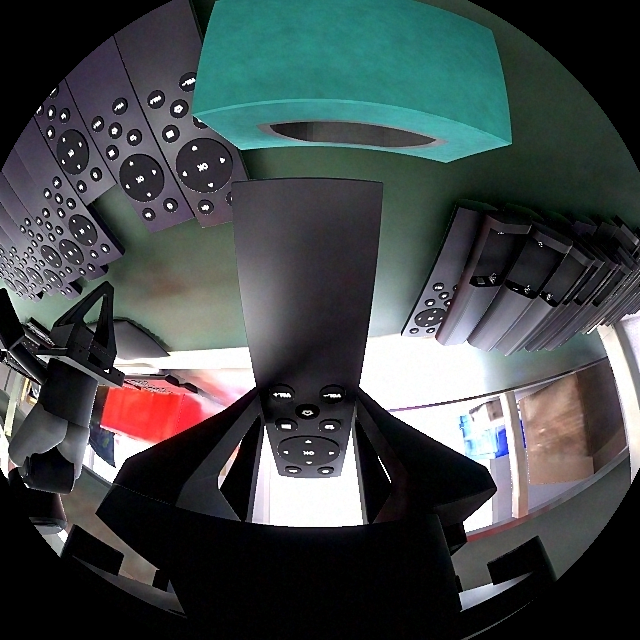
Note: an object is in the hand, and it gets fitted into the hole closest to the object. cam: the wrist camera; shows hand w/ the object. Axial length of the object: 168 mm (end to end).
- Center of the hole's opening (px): [353, 134]
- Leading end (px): [307, 178]
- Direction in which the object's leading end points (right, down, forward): [0.02, -0.87, -0.50]
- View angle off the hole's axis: 71°
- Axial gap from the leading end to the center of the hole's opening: 14.7 mm
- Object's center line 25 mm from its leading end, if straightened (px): [306, 259]
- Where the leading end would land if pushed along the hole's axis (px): [308, 133]
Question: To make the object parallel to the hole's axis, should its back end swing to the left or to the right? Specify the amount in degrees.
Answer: 0°
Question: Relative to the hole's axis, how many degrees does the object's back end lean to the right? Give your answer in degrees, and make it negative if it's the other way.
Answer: 0
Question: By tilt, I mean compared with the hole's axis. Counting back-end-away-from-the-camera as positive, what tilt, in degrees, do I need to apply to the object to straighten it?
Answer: -5 degrees
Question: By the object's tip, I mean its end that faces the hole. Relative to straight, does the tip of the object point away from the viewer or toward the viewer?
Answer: toward
